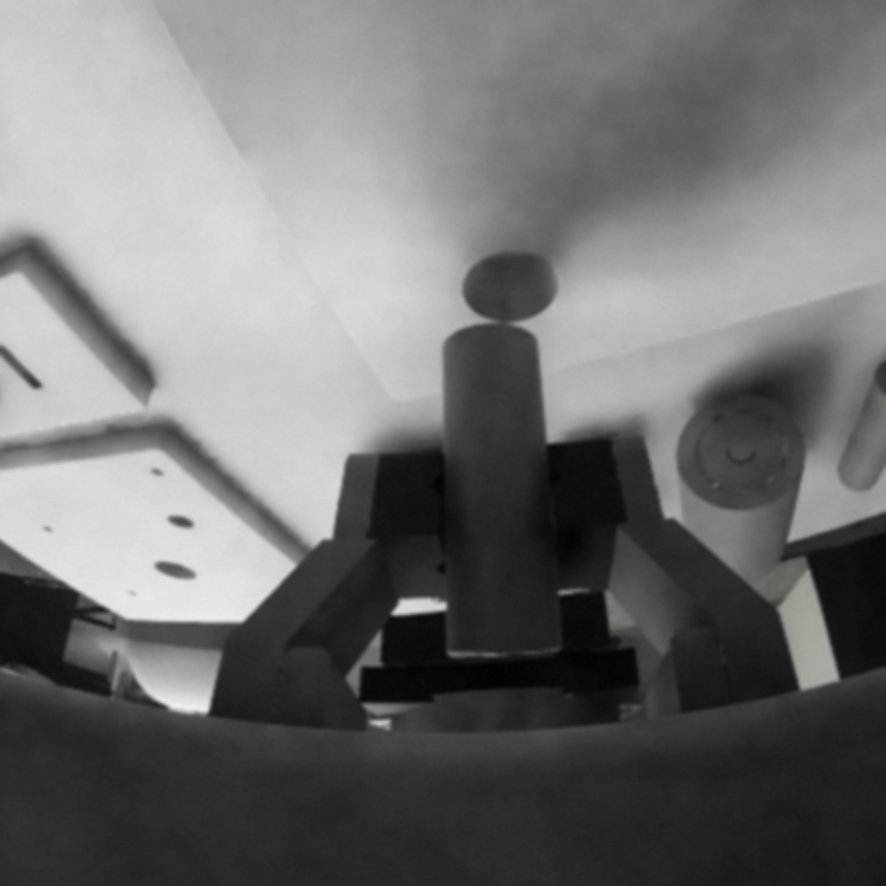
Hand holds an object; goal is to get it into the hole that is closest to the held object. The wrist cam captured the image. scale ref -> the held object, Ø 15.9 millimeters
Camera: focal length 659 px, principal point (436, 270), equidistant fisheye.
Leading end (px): (489, 345)
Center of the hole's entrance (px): (511, 288)
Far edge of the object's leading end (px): (492, 365)
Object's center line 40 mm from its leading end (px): (502, 590)
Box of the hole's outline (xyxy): [464, 252, 558, 321]
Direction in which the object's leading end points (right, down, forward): [-0.01, -0.83, 0.56]
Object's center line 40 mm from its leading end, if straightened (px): (503, 573)
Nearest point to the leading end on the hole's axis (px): (516, 334)
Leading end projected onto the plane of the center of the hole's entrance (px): (486, 298)

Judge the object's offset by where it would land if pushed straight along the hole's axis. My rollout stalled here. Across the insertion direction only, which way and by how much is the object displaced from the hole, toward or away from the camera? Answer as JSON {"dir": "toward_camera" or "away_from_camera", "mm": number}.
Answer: {"dir": "away_from_camera", "mm": 2}

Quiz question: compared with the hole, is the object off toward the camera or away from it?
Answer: Away from it

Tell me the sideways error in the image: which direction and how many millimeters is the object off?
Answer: Left, 4 mm

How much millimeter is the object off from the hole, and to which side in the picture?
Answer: 4 mm to the left

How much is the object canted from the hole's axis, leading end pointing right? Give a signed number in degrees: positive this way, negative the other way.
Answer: 1

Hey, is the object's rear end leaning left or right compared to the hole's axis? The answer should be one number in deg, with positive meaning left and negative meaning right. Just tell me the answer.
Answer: 1

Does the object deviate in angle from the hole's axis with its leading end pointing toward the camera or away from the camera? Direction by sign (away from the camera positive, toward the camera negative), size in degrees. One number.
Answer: -14

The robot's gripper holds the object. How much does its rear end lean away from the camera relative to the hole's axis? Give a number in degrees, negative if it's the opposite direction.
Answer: 14
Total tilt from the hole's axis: 14°
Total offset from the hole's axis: 5 mm
